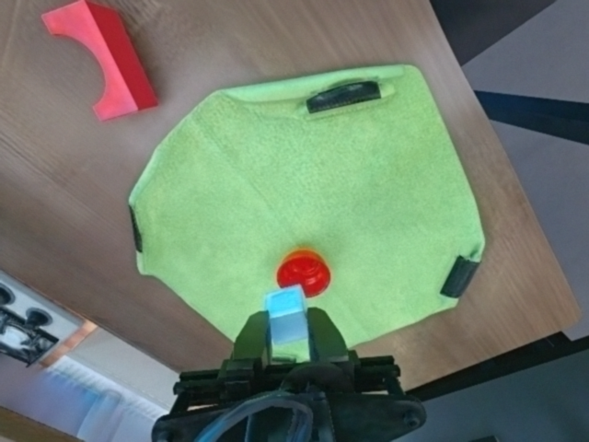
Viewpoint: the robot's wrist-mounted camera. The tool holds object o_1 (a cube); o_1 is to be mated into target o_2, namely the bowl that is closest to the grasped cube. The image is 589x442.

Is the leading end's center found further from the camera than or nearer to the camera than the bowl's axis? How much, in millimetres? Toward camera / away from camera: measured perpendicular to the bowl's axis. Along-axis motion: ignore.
24 mm nearer

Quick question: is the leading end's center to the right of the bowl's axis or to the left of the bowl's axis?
left

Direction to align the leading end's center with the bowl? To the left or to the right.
right

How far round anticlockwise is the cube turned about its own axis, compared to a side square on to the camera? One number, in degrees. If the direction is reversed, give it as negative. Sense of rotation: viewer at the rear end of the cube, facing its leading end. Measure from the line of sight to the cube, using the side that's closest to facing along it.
15

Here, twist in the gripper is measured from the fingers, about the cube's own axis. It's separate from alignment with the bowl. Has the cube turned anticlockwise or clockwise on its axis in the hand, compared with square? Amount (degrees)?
13° anticlockwise
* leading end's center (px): x=287, y=300
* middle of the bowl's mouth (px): x=303, y=278
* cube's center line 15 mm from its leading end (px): x=288, y=318
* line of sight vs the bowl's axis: 41°
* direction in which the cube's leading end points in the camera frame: [-0.05, -0.44, 0.90]
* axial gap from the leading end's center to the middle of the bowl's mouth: 50 mm
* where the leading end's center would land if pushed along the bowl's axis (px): x=290, y=255
